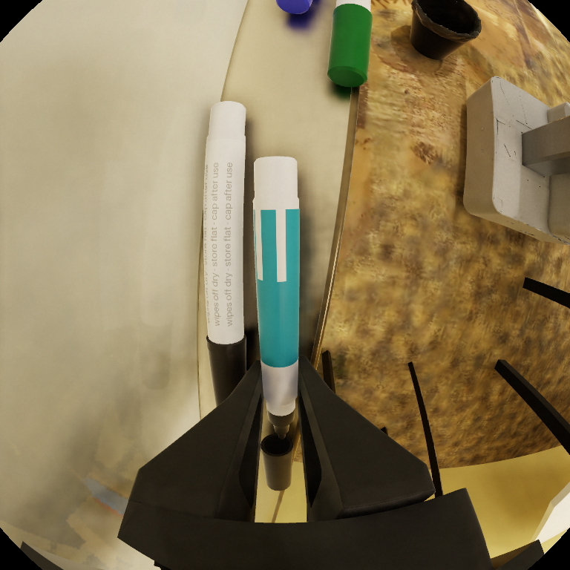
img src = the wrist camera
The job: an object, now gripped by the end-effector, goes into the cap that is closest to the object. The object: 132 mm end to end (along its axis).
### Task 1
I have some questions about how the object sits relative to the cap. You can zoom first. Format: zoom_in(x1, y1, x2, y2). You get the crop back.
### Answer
zoom_in(230, 400, 330, 500)
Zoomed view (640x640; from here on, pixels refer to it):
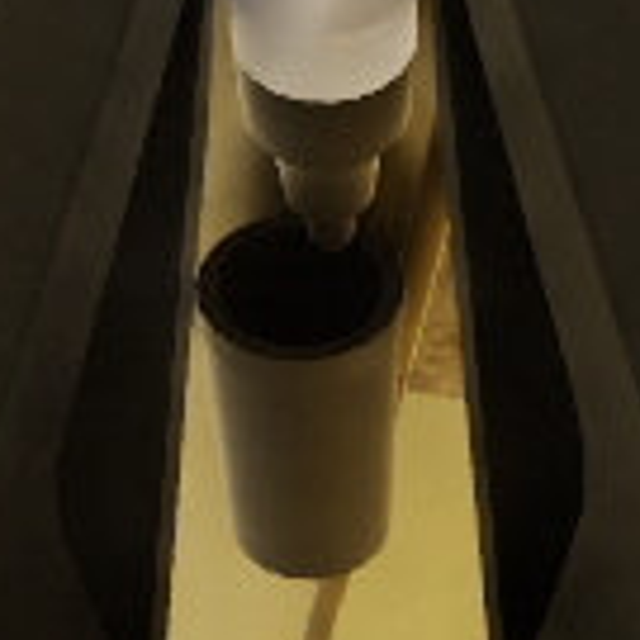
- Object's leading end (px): (331, 245)
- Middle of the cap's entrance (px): (299, 284)
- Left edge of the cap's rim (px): (214, 285)
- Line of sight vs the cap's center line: 41 degrees
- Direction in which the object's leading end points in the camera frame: [0.01, 0.94, 0.33]
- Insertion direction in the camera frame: [0.01, 0.97, 0.23]
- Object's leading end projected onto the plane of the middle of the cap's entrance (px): (331, 266)
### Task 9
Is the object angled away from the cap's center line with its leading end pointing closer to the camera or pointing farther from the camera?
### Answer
Farther
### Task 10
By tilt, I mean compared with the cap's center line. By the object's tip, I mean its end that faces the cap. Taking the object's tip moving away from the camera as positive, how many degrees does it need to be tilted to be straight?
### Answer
-6°
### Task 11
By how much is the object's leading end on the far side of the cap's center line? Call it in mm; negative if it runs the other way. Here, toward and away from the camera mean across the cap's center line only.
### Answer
2.1
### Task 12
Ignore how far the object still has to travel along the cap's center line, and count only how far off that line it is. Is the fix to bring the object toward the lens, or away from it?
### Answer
Toward the lens, 2.1 mm.
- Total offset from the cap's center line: 3.5 mm
